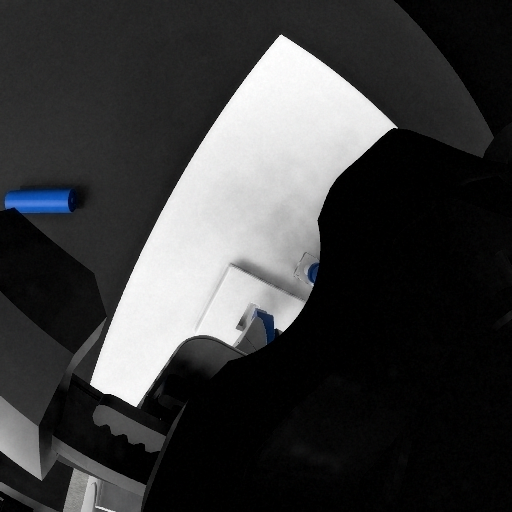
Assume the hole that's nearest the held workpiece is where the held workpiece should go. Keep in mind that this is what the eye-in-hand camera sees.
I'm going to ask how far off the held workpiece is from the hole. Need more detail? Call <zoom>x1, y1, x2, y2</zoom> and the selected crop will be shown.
<zoom>210, 270, 310, 370</zoom>
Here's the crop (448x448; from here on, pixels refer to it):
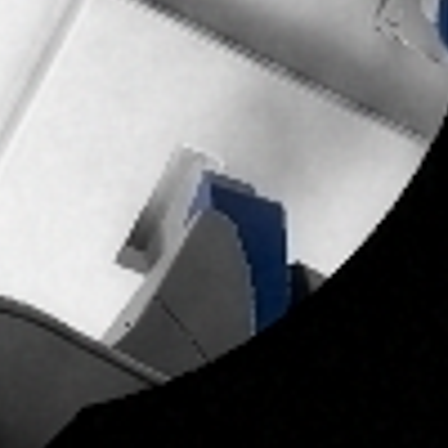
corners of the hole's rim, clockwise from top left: (180, 143), (226, 164), (159, 281), (113, 262)
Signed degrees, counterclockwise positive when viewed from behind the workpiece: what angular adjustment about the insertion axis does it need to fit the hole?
-9
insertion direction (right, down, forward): [-0.27, -0.16, 0.95]
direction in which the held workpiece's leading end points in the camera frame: [-0.14, -0.12, 0.98]
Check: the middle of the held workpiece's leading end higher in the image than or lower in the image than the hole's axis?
higher
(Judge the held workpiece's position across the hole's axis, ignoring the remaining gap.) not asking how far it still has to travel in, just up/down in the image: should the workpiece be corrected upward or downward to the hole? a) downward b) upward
a
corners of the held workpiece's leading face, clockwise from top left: (204, 169), (252, 184), (202, 309), (156, 297)
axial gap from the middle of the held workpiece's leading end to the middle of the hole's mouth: 14.5 mm
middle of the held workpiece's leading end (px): (203, 241)
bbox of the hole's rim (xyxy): [113, 143, 226, 281]
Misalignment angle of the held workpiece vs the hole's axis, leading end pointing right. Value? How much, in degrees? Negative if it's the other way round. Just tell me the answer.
8
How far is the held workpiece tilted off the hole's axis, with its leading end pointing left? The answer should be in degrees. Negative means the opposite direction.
-8
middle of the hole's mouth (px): (169, 214)
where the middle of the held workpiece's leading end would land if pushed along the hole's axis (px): (176, 200)
